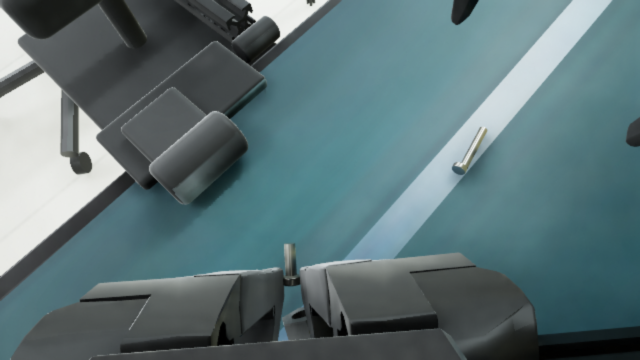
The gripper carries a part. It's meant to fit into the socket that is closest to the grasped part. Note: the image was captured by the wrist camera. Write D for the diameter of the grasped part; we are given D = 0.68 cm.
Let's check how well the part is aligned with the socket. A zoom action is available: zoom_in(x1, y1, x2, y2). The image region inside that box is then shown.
zoom_in(220, 220, 360, 360)
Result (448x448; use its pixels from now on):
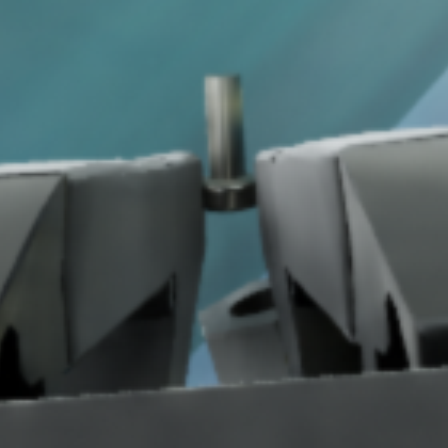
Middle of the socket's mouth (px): [262, 300]
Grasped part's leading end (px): [230, 205]
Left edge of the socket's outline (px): [229, 312]
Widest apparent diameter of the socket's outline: 71 px
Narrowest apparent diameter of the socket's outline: 21 px
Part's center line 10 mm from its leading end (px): [225, 114]
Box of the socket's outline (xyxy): [229, 284, 296, 316]
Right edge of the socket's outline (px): [295, 288]
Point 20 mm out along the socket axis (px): [207, 125]
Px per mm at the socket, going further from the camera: 2.8
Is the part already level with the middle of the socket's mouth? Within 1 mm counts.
No
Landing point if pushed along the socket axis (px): [260, 300]
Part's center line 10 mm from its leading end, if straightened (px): [202, 118]
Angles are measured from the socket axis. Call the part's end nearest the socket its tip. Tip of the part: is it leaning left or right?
Left.
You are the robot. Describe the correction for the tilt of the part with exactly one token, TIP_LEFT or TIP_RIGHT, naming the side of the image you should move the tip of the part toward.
TIP_RIGHT
